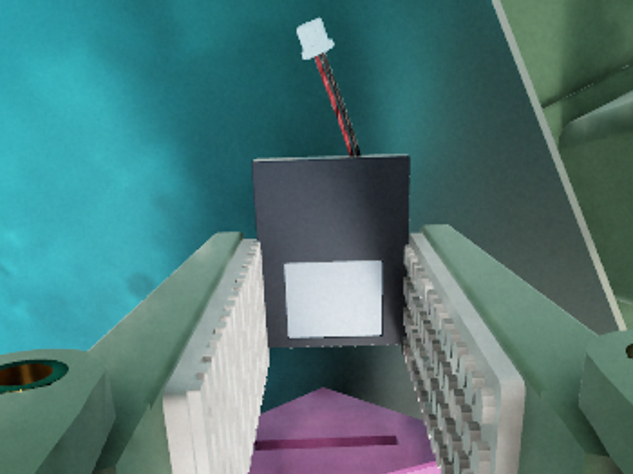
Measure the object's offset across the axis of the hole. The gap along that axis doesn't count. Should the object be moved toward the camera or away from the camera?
toward the camera

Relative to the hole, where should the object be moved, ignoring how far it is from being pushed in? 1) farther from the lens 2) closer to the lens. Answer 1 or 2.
2

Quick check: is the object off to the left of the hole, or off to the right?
It's off to the right.

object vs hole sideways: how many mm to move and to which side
2.3 mm, left

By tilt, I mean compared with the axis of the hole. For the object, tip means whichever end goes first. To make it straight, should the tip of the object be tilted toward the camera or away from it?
The tip should be tilted 9° toward the camera.

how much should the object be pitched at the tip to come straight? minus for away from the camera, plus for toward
+9°

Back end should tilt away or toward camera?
away
